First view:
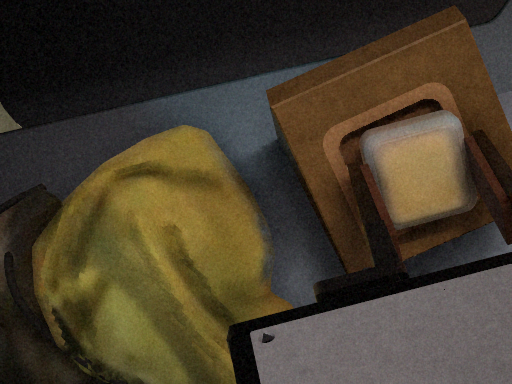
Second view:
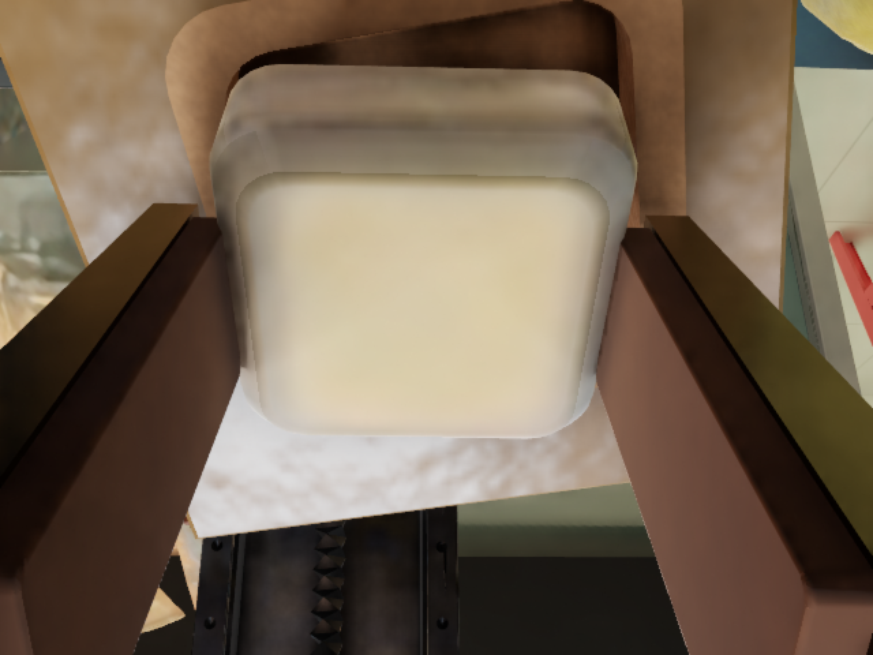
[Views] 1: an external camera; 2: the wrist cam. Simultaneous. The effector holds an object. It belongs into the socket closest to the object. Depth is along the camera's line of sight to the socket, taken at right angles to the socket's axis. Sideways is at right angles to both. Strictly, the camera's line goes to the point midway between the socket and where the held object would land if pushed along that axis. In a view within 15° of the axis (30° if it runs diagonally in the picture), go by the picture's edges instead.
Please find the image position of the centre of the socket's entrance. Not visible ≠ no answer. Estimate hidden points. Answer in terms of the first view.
x=405, y=164
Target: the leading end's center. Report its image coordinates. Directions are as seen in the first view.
x=415, y=167
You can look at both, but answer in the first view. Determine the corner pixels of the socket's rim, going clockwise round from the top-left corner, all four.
x=333, y=139, x=436, y=93, x=476, y=188, x=376, y=232
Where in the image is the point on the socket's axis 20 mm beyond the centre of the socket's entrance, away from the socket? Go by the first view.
x=416, y=185
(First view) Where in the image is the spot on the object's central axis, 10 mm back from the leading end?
x=420, y=173
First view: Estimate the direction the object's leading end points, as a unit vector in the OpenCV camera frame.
[-0.05, -0.21, 0.98]
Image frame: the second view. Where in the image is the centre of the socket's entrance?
x=448, y=217
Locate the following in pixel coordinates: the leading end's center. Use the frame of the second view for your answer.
x=421, y=229
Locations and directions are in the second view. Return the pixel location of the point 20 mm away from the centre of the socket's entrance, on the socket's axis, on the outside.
x=456, y=326
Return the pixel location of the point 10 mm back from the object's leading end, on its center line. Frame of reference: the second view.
x=420, y=297
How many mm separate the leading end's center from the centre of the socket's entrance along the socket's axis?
3.8 mm
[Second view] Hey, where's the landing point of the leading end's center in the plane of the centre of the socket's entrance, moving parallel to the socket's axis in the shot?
x=421, y=212
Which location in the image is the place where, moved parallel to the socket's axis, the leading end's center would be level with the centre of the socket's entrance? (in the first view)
x=413, y=163
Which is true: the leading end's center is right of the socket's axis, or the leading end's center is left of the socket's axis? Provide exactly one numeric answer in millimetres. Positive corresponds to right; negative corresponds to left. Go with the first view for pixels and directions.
+2.4
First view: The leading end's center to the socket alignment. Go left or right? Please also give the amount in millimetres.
left, 2.4 mm
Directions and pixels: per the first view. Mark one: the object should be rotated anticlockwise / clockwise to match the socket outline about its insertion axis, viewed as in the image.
anticlockwise
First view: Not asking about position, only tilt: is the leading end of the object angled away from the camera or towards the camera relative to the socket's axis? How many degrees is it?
away, 8.5°
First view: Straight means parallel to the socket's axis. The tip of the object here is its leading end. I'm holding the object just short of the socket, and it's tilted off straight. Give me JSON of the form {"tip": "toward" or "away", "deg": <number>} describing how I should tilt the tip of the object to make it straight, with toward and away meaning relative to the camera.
{"tip": "toward", "deg": 8.5}
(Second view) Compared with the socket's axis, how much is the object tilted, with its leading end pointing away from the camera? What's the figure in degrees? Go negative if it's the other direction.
-8.9
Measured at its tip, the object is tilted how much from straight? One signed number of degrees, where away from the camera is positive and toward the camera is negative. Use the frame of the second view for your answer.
-8.9°
